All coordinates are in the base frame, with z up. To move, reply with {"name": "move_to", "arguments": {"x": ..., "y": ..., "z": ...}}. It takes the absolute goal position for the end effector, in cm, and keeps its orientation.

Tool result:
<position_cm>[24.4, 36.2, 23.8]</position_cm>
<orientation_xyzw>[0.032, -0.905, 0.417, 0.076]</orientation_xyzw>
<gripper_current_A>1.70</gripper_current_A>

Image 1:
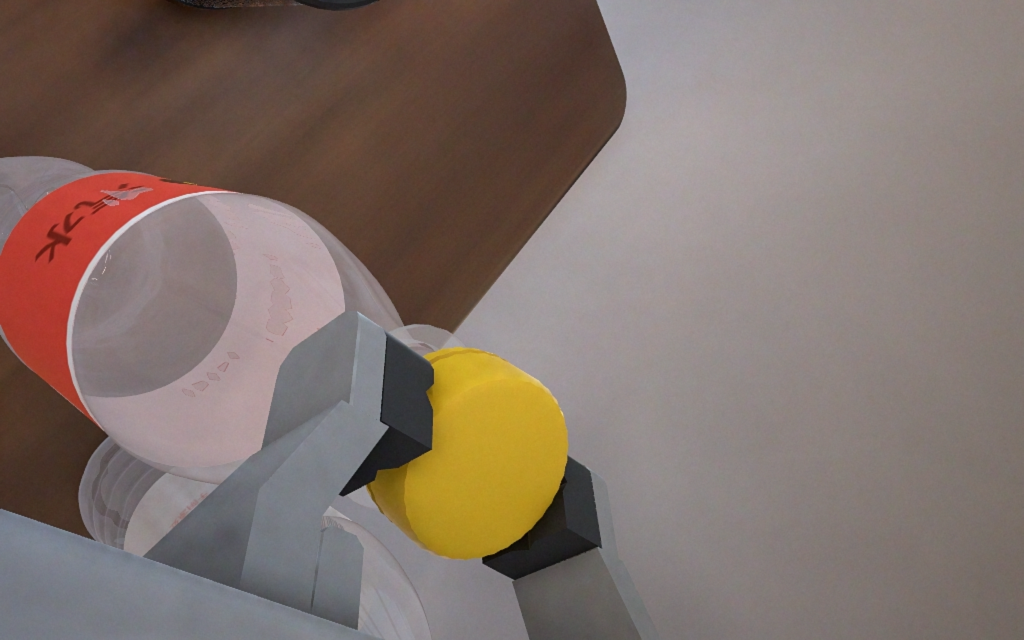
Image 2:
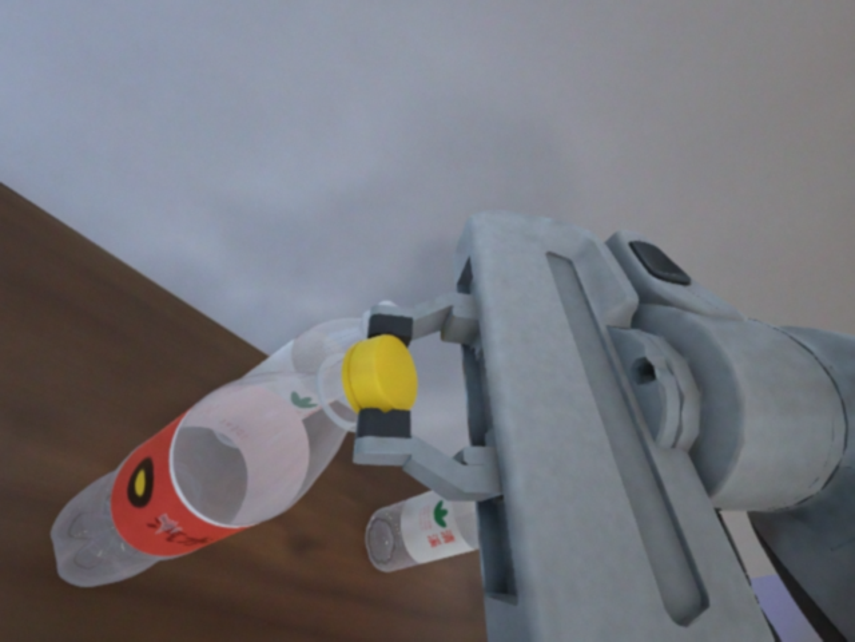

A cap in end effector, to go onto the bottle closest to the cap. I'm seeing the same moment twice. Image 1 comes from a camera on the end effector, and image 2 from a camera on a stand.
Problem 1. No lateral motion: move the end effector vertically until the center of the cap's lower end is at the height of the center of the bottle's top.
{"name": "move_to", "arguments": {"x": 24.4, "y": 36.2, "z": 22.9}}

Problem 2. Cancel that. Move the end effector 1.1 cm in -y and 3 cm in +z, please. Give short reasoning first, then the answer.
Now at [24.4, 36.2, 23.8]
Move by [0.0, -1.1, 3.0]
x: 24.4 + 0.0 = 24.4
y: 36.2 - 1.1 = 35.1
z: 23.8 + 3.0 = 26.8
So: {"name": "move_to", "arguments": {"x": 24.4, "y": 35.1, "z": 26.8}}
